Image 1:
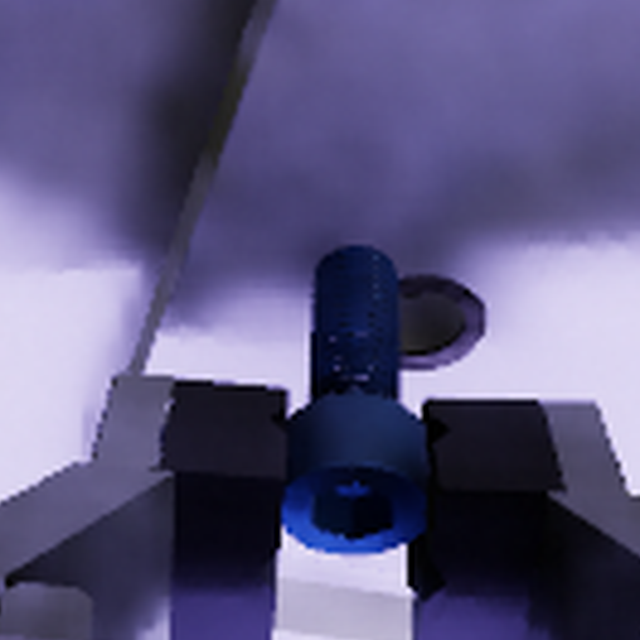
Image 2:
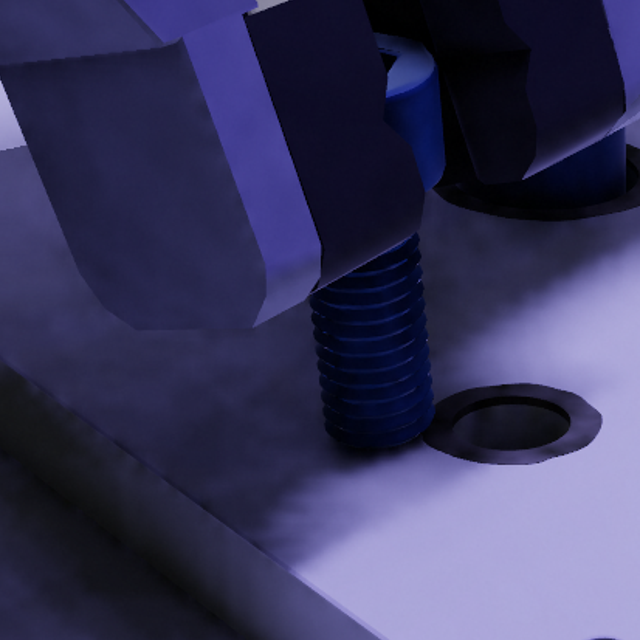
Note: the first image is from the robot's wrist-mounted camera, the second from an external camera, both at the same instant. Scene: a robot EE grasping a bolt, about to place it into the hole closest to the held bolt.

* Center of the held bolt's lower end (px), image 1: [356, 276]
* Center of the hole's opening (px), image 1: [419, 324]
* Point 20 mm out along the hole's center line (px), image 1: [439, 481]
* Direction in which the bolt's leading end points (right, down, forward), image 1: [0.02, -0.55, 0.84]
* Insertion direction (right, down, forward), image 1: [-0.04, -0.53, 0.85]
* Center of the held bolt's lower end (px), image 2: [380, 422]
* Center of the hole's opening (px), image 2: [511, 422]
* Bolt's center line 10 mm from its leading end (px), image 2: [367, 302]
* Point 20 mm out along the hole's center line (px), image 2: [501, 170]
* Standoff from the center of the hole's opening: 0.6 mm
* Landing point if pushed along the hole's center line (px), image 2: [381, 430]
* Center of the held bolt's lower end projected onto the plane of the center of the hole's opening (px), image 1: [355, 272]

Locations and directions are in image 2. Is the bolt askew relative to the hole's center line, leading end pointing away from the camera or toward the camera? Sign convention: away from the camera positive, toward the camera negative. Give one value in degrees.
3

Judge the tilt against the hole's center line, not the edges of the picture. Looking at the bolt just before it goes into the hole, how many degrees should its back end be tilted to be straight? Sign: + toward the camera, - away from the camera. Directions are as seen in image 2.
-3°

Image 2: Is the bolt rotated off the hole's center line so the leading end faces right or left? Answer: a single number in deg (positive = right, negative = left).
2

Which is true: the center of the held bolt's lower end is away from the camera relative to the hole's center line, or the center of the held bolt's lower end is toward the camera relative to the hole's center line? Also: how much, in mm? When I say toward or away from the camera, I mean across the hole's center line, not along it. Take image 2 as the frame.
0.4 mm toward

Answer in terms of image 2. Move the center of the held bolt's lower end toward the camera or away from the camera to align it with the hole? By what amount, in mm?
0.4 mm away
